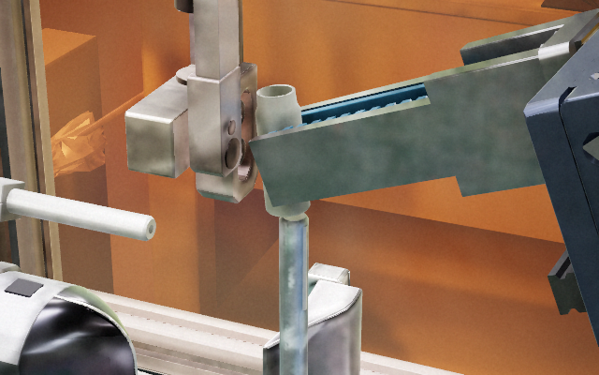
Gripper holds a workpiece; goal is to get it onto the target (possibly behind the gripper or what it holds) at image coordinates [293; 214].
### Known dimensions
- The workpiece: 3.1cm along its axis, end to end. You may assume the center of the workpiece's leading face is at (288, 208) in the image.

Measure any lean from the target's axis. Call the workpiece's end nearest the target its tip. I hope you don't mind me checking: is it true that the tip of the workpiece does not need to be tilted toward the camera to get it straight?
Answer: Yes
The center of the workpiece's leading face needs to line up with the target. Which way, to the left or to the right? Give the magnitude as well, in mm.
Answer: right, 1.4 mm
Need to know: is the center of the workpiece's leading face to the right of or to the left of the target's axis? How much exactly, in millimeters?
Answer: left, 1.4 mm
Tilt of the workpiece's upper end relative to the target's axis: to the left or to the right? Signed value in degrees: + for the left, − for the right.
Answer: +6
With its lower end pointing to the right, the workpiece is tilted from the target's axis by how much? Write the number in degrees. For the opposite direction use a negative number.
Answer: +6
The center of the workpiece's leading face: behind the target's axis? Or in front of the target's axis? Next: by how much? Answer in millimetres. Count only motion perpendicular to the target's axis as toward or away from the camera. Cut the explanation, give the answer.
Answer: in front, 2.5 mm
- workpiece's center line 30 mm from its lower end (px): (275, 93)
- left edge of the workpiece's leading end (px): (265, 210)
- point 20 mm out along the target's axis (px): (294, 141)
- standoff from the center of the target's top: 3.1 mm
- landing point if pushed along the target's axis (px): (288, 219)
